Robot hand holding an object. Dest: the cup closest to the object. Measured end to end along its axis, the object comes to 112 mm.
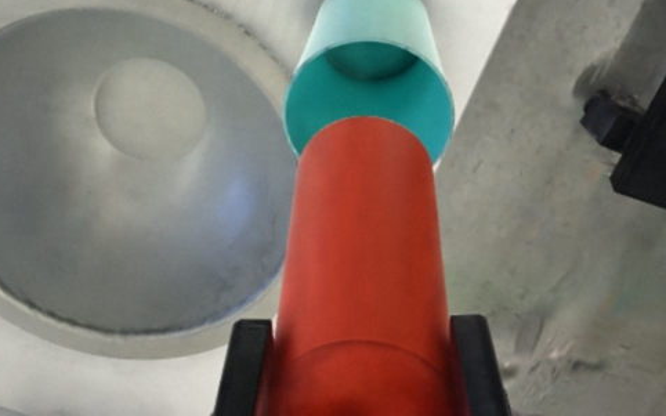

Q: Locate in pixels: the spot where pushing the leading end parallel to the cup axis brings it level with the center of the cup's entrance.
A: (368, 114)
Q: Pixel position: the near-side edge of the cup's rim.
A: (371, 41)
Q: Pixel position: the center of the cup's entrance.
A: (367, 117)
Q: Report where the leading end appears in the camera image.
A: (365, 172)
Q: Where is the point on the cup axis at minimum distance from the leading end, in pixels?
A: (364, 176)
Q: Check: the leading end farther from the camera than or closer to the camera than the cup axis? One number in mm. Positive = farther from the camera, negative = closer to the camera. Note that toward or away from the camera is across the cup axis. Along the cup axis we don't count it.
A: -1
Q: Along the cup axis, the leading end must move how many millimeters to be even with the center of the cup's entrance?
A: 33 mm
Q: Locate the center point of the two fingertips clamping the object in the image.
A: (359, 355)
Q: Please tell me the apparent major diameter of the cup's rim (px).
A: 166 px
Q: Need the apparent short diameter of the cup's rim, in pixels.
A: 146 px
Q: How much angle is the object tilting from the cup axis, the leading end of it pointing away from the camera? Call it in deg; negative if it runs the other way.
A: -1.5
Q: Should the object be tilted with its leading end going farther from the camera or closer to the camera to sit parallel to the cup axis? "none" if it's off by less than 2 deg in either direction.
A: none
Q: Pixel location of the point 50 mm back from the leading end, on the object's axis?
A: (363, 298)
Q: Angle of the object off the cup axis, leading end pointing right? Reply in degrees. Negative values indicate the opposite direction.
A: -1.1
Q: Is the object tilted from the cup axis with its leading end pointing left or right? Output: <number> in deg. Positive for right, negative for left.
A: -1.1
